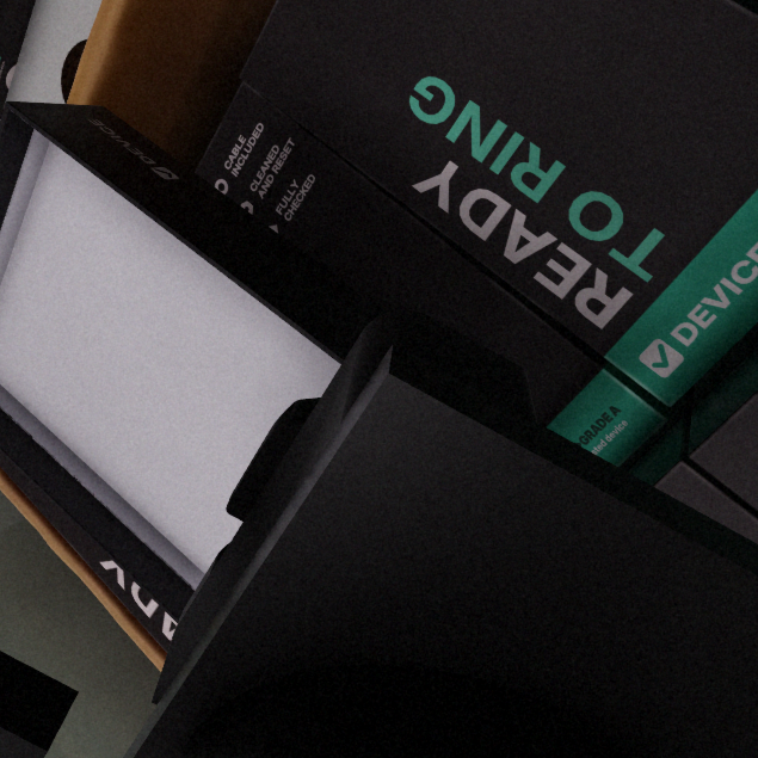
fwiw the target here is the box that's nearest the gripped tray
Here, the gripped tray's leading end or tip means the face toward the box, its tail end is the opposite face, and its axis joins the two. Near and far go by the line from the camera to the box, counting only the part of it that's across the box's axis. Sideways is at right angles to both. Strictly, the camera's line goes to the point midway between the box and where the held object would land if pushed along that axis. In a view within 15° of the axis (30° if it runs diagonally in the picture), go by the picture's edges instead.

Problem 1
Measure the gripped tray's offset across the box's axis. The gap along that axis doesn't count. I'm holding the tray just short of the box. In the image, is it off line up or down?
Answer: down
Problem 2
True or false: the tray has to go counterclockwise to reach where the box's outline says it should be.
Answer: False.
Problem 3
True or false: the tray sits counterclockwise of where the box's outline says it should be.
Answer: True.
